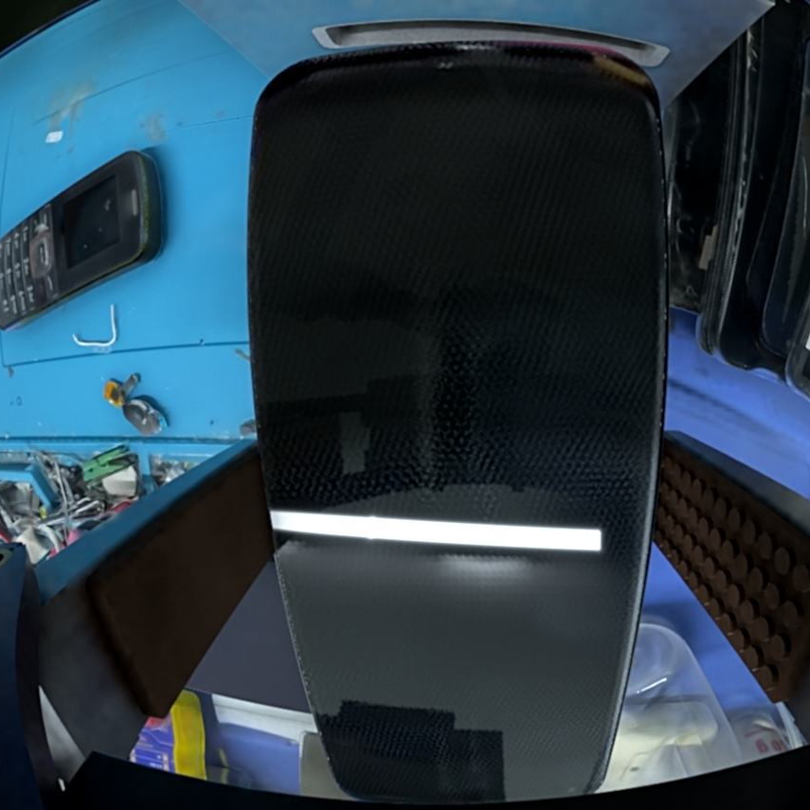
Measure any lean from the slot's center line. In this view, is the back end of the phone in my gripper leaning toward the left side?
No
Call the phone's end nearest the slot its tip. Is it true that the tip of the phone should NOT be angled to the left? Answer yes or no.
yes
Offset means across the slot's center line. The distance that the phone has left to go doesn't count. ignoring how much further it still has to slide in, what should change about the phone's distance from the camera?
make it farther
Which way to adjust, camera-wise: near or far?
Far.
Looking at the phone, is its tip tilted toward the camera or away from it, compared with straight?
away
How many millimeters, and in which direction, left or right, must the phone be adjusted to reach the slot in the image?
6.5 mm, right
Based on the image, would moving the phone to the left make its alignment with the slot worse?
Yes
